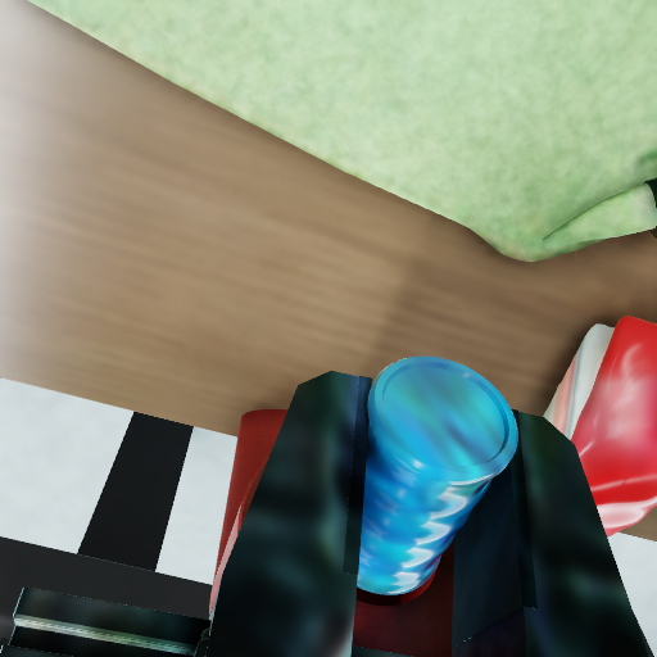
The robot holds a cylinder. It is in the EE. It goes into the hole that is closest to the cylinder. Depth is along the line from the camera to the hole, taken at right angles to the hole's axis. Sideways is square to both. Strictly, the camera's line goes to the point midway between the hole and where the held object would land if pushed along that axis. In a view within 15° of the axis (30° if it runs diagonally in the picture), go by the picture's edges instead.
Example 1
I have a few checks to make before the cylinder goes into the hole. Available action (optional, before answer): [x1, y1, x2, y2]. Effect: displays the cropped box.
[200, 307, 550, 657]
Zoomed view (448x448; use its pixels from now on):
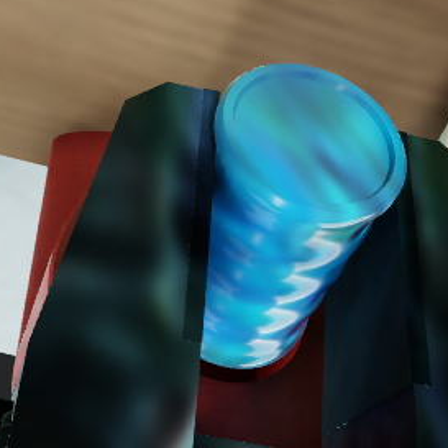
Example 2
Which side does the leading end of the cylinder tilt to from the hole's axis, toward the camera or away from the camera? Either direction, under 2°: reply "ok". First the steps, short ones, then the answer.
If it were straight, the cylinder would be seen about 34° from end-on
It's seen about 35° from end-on
Its tail end leans 35 - 34 = 1° away from the camera, so its leading end points toward the camera
So: ok
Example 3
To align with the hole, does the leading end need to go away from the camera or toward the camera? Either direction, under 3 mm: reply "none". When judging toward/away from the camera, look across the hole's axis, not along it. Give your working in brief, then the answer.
Leading end at [228, 292], hole at [222, 296]
Gap along the axis ≈ 4.4 mm
Pushed straight in, it lands at [218, 308]
Its miss has a component of 11.7 px toward the camera
Scale that way ≈ 6.0 px/mm
Offset = 11.7 / 6.0 = 2.0 mm
So: none
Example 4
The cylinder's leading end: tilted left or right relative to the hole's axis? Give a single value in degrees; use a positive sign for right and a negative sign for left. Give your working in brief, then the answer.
Leading end at [228, 292]
30 mm back along its center line: [299, 160]
If it were straight, that would be at [308, 167]
The difference has a component of 10.7 px left
At about 8.81 px/mm, that's 10.7 / 8.81 = 1.2 mm
Its tail end leans asin(1.2 / 30) = 2° that way, so its leading end points right
So: 2
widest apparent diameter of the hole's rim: 179 px
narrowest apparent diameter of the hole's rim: 148 px
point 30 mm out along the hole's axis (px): [298, 176]
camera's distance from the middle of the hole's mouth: 13.8 cm
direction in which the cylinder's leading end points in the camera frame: [-0.23, 0.70, 0.67]
